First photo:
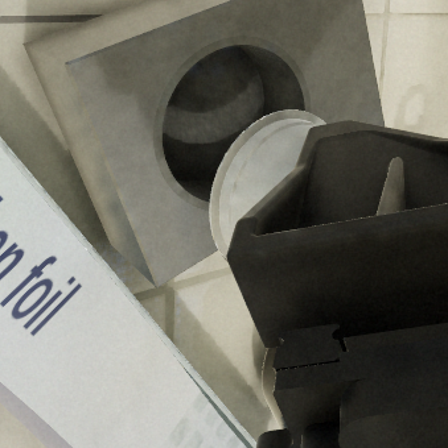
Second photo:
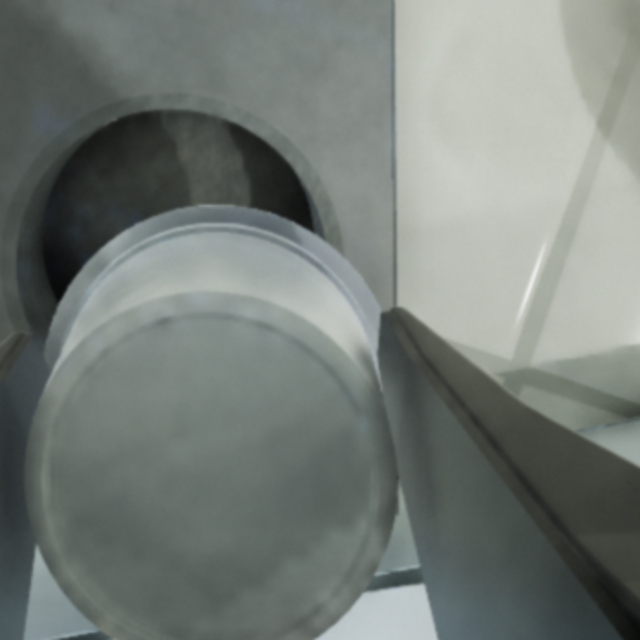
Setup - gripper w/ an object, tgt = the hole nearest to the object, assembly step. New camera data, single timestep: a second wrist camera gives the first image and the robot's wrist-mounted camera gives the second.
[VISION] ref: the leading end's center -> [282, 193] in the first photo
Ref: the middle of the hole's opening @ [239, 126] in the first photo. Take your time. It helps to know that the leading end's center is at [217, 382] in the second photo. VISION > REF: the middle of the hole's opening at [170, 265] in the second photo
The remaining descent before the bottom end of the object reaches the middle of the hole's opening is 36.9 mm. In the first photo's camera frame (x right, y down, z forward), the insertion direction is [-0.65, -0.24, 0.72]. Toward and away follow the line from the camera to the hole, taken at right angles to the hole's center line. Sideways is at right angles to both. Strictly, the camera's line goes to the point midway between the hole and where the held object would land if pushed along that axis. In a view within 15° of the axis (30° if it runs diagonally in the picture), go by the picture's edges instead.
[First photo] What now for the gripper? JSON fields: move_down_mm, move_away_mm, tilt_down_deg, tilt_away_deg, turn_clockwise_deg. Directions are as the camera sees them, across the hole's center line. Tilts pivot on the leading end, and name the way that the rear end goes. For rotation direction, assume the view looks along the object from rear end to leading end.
{"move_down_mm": -13.5, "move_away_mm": 0.5, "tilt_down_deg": 4, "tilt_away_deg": -2, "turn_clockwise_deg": 0}
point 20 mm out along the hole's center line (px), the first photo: [271, 140]
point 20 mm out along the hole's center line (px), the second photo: [164, 287]
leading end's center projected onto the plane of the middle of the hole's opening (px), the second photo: [218, 322]
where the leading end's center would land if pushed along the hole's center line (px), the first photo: [220, 160]

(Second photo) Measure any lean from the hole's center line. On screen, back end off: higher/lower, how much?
Higher, 5°

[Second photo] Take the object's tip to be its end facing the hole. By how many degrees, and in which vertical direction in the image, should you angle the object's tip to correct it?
5° up

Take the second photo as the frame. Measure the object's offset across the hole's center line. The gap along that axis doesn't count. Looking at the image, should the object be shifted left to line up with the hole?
Yes

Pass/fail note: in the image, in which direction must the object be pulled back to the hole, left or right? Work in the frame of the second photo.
Left
